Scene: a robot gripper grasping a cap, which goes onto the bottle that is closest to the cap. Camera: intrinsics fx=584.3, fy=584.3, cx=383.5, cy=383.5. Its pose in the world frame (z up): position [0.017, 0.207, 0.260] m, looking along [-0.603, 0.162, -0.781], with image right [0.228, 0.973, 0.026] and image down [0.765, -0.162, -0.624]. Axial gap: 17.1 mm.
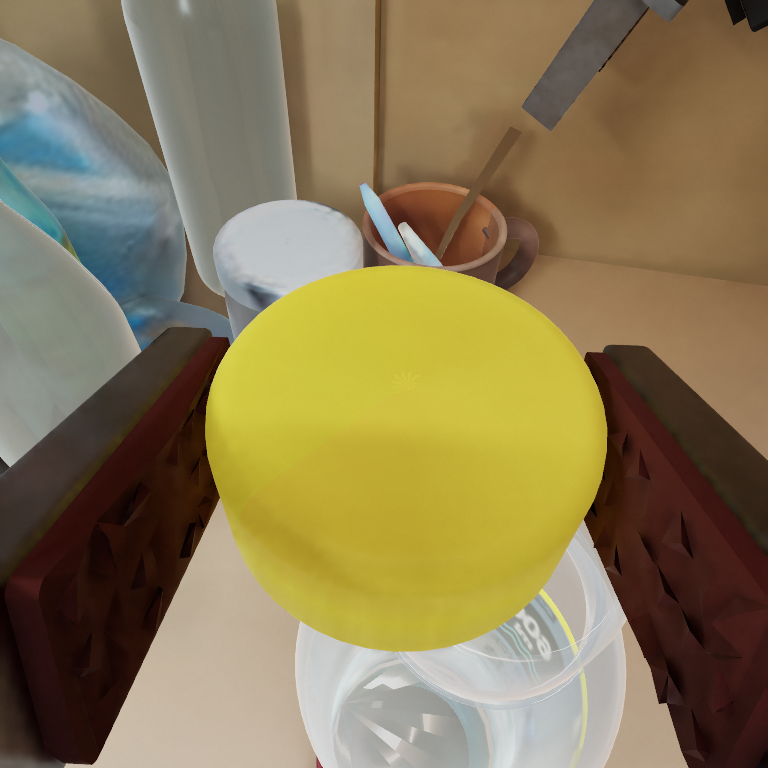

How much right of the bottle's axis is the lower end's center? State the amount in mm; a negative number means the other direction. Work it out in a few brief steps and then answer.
Lower end at [399, 475], bottle at [506, 536]
Gap along the axis ≈ 17.1 mm
Pushed straight on, it lands at [394, 535]
Its miss has a component of 108.7 px left
Scale that way ≈ 7.09 px/mm
Offset = 108.7 / 7.09 = 15.3 mm
=> -15.3

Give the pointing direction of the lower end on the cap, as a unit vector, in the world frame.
[0.01, 0.00, -1.00]

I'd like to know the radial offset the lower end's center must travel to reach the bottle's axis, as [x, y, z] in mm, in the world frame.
[3.7, 15.7, 0.0]

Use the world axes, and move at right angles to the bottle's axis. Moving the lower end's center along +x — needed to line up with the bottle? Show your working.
Move right ≈ 15.3 mm, along [0.52, 0.85, 0.00]
Move farther from the camera ≈ 5.0 mm, along [-0.85, 0.52, 0.00]
x: 15.3 × 0.52 + 5.0 × -0.85 = 3.7 mm
=> yes

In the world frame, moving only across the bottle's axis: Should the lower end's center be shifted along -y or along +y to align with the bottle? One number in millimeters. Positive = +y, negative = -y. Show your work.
Move right ≈ 15.3 mm, along [0.52, 0.85, 0.00]
Move farther from the camera ≈ 5.0 mm, along [-0.85, 0.52, 0.00]
y: 15.3 × 0.85 + 5.0 × 0.52 = 15.6 mm
=> 15.6

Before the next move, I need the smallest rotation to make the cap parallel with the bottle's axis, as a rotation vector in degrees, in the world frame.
[0, 1, 0]

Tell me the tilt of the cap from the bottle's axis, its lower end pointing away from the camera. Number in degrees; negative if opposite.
0
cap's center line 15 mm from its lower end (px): [406, 398]
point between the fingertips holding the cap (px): [403, 405]
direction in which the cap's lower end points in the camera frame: [-0.02, 0.63, 0.78]
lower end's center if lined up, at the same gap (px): [533, 477]
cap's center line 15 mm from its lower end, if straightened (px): [406, 399]
